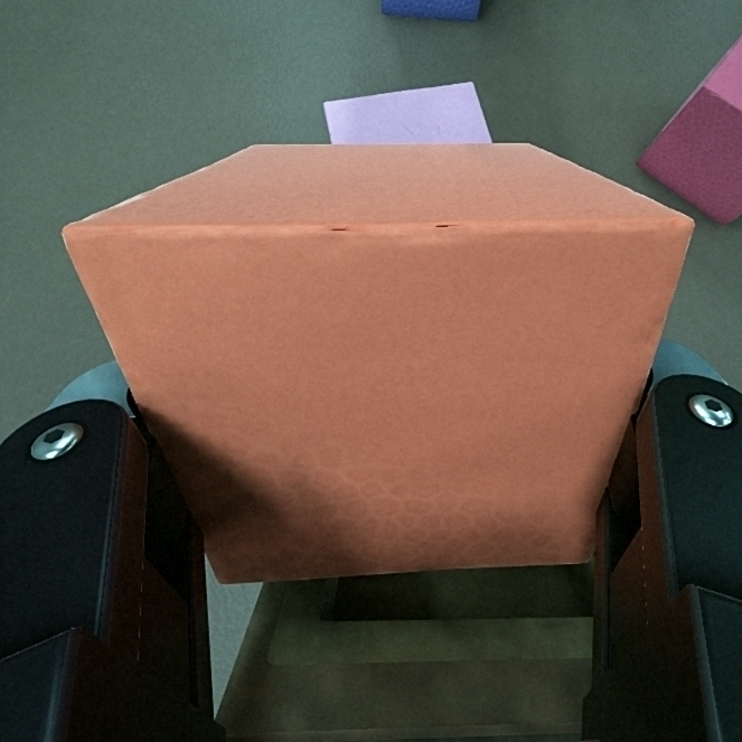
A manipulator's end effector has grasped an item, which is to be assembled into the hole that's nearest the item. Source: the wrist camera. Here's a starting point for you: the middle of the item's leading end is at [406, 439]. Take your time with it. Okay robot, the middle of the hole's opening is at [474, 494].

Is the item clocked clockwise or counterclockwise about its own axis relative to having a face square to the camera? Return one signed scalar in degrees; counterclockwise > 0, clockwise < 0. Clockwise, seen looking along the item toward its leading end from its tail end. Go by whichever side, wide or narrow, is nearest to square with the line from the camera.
-1
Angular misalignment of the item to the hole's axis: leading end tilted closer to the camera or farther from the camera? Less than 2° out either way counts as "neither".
farther
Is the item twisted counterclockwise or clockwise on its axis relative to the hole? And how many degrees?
counterclockwise, 1°
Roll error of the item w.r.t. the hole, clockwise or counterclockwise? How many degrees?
counterclockwise, 1°
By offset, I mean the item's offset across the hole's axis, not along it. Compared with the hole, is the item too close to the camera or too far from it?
Too close
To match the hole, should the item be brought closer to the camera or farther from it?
Farther
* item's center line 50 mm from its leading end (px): [399, 228]
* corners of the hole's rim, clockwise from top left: [357, 423], [556, 426], [672, 615], [317, 621]
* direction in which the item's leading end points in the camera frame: [0.00, 0.87, 0.49]
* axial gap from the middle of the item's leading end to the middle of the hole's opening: 19.0 mm
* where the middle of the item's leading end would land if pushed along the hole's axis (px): [404, 507]
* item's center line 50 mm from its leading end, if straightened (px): [414, 217]
